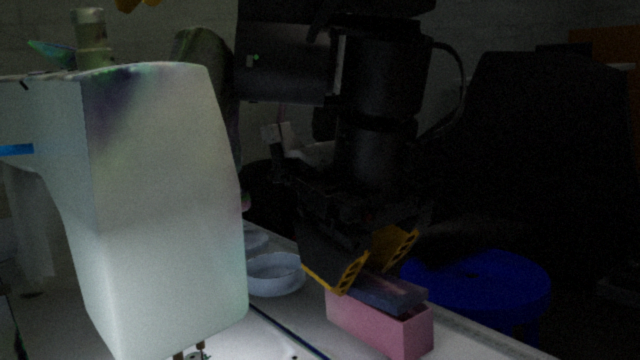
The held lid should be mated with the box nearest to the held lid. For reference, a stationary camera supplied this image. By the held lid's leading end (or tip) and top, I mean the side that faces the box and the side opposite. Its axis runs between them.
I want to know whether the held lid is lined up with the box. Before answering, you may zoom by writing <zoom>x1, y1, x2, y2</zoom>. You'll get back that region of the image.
<zoom>260, 170, 450, 360</zoom>
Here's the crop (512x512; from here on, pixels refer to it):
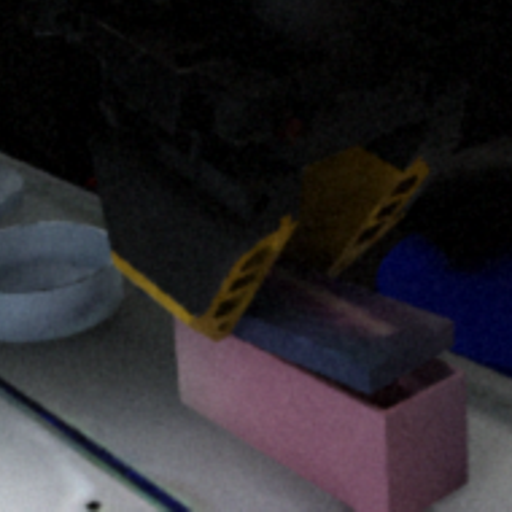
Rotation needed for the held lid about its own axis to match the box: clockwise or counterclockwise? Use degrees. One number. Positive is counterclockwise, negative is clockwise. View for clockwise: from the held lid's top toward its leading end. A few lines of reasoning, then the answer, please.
Across its leading end, its midline runs from (241, 339) to (326, 296)
Matched to the box, that would run from (239, 337) to (329, 297)
So it's rolled about 4° counterclockwise
=> -4
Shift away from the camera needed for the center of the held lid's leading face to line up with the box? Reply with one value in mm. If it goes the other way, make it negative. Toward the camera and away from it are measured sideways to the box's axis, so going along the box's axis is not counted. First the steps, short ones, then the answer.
Leading end at (285, 317), box at (309, 335)
Gap along the axis ≈ 5.8 mm
Pushed straight on, it lands at (286, 334)
Its miss has a component of 1.0 px away from the camera
Scale that way ≈ 1.59 px/mm
Offset = 1.0 / 1.59 = 0.6 mm
=> -0.6
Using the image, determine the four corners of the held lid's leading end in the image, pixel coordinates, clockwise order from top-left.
(135, 292), (218, 255), (455, 344), (370, 395)
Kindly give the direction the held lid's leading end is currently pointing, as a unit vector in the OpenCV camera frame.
[0.08, 0.97, 0.24]
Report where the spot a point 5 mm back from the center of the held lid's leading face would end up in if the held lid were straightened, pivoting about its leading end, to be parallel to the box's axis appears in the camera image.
(284, 302)
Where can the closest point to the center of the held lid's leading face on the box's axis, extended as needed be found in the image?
(308, 317)
